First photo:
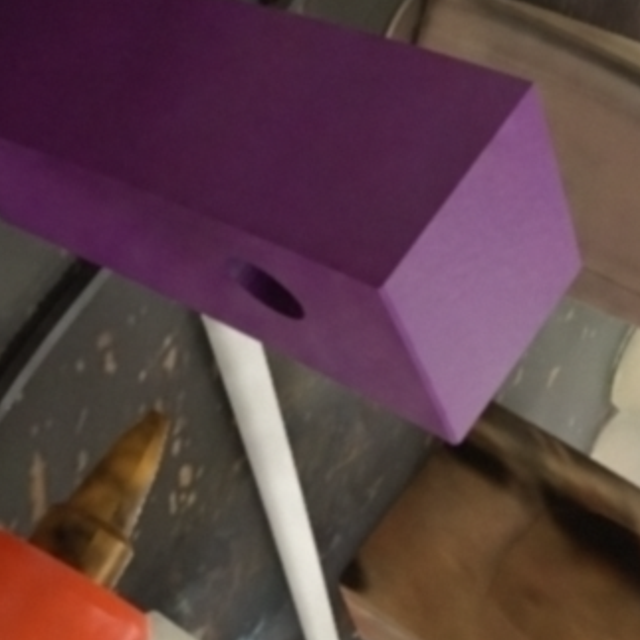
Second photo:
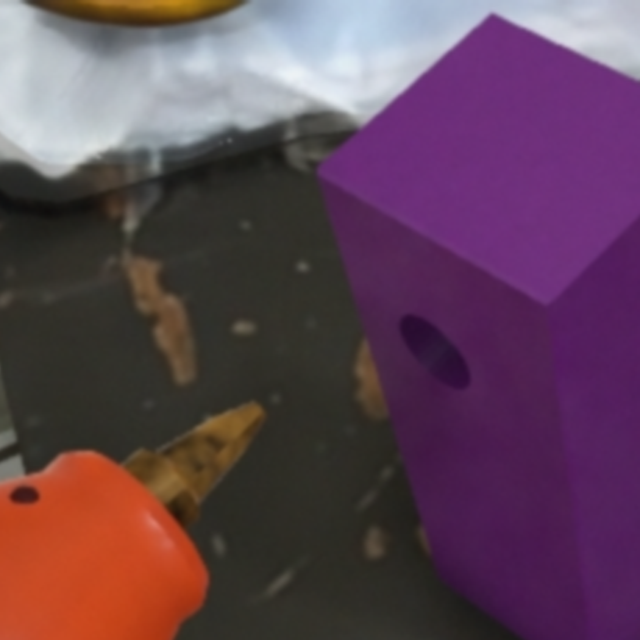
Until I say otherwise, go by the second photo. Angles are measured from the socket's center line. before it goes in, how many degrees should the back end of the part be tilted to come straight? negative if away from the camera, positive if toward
-6°

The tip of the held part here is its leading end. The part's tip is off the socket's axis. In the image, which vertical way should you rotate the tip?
Up

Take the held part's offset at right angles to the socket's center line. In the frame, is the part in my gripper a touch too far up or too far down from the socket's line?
up

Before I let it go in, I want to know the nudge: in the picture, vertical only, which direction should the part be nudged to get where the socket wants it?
Down

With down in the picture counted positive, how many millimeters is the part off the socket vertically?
-9 mm
